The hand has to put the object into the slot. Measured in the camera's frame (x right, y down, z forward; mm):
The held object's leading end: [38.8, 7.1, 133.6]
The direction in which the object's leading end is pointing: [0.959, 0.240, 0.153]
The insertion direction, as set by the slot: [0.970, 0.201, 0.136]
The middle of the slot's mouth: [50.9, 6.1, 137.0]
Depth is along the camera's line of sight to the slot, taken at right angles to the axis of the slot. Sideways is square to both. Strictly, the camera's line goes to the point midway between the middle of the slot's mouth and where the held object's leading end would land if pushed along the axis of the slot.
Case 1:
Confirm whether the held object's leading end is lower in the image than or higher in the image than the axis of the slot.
Lower
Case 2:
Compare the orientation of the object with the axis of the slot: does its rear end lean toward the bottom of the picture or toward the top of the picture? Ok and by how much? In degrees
Up, 2°
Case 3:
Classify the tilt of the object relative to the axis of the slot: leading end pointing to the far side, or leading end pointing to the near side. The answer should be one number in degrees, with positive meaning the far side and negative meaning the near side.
1
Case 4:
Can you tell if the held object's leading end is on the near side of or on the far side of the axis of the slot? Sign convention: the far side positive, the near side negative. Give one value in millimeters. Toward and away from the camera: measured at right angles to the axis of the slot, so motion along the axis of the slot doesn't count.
-2
